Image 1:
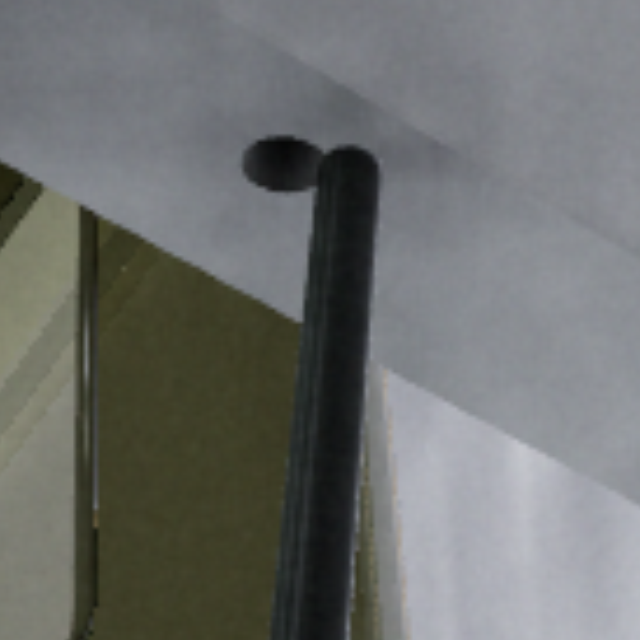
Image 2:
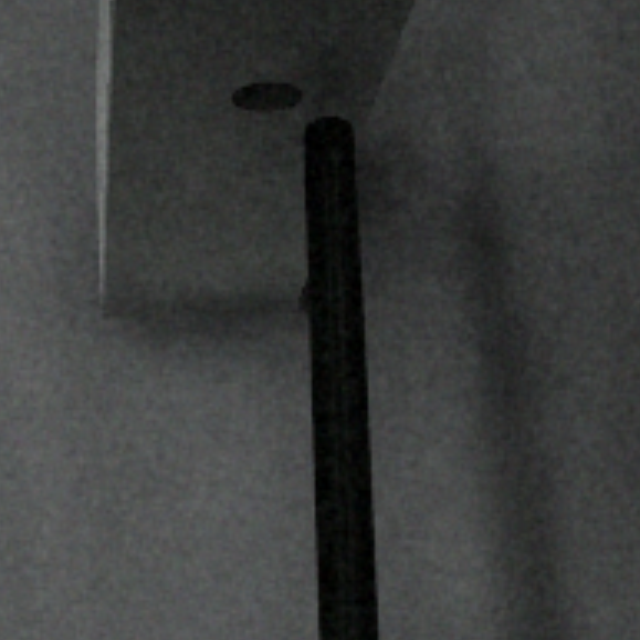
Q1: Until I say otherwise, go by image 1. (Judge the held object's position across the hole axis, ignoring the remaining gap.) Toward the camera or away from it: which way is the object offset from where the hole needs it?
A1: Toward
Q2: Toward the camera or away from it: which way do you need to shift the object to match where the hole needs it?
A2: Away
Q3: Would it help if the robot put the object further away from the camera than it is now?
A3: Yes
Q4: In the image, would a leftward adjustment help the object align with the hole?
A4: Yes
